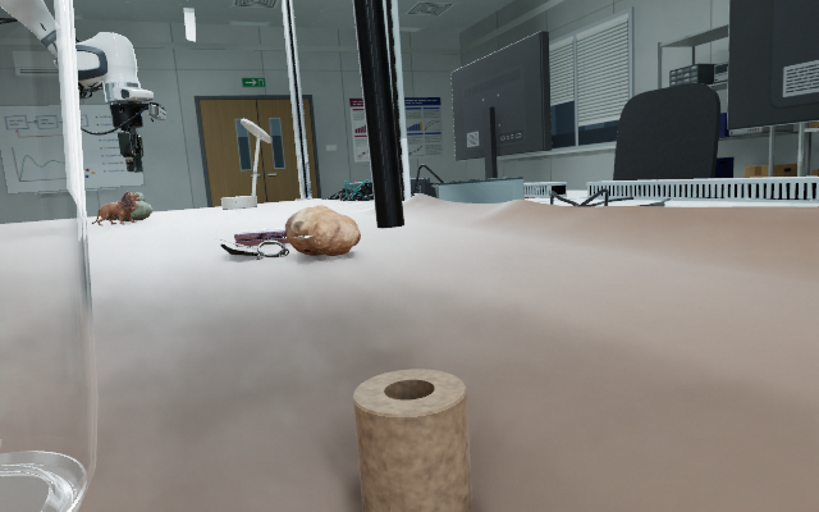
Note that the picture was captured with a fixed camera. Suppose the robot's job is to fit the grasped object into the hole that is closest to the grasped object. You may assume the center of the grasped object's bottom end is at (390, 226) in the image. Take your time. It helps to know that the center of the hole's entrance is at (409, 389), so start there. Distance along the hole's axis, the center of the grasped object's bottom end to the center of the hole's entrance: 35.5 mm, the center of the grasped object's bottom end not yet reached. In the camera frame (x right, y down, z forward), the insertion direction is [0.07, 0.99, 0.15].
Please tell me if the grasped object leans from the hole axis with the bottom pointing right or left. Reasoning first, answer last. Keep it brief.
Bottom at (390, 226)
30 mm back along its center line: (375, 76)
If it were straight, that would be at (379, 76)
The difference has a component of 4.4 px left
At about 5.03 px/mm, that's 4.4 / 5.03 = 0.9 mm
Its rear end leans asin(0.9 / 30) = 2° that way, so its bottom points right
So: Right
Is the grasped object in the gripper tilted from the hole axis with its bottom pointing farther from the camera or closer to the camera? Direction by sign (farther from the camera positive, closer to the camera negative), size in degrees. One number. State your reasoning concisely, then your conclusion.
Bottom at (390, 226)
30 mm back along its center line: (375, 76)
If it were straight, that would be at (379, 76)
The difference has a component of 0.7 px closer to the camera
At about 0.94 px/mm, that's 0.7 / 0.94 = 0.7 mm
Its rear end leans asin(0.7 / 30) = 1° that way, so its bottom points farther from the camera
So: 1
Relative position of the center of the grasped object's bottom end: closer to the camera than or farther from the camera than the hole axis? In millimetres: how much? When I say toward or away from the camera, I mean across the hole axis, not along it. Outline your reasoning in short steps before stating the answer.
Bottom at (390, 226), hole at (409, 389)
Gap along the axis ≈ 35.5 mm
Pushed straight in, it lands at (402, 388)
Its miss has a component of 1.7 px farther from the camera
Scale that way ≈ 1.82 px/mm
Offset = 1.7 / 1.82 = 0.9 mm
So: 0.9 mm farther
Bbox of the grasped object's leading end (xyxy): [377, 224, 404, 228]
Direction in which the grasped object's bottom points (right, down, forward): [0.10, 0.98, 0.17]
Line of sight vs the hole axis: 67°
